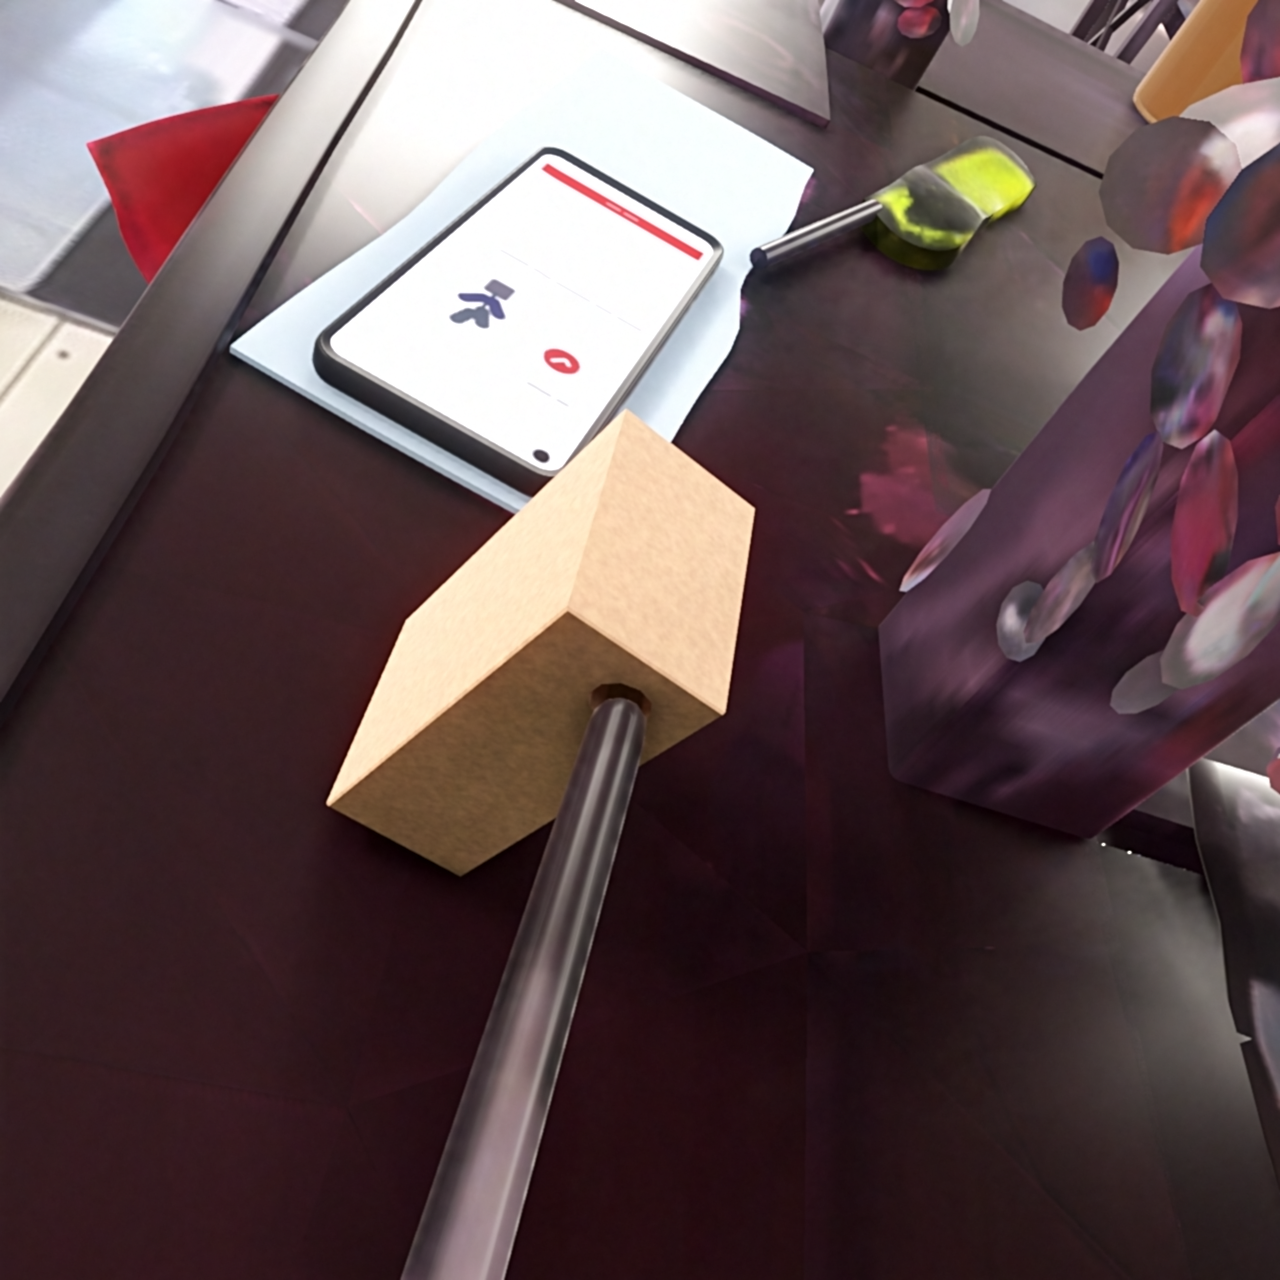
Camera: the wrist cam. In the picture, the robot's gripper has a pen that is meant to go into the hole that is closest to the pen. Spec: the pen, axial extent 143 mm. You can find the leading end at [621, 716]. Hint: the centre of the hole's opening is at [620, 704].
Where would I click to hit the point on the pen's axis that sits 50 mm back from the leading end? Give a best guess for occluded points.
[540, 984]

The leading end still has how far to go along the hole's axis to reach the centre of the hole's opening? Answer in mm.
2.1 mm

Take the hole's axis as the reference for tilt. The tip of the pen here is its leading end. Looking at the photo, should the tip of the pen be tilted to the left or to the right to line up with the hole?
To the left.

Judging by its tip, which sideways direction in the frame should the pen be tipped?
Left

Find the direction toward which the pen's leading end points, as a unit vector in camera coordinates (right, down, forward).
[0.17, -0.56, 0.81]

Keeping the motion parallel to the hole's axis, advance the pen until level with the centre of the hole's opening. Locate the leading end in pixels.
[623, 705]

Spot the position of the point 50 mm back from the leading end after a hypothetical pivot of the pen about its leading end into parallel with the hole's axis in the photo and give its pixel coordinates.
[548, 1033]

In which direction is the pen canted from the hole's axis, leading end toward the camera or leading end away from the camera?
Away

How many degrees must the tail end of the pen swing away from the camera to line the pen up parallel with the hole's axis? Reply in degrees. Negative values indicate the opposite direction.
+12.1
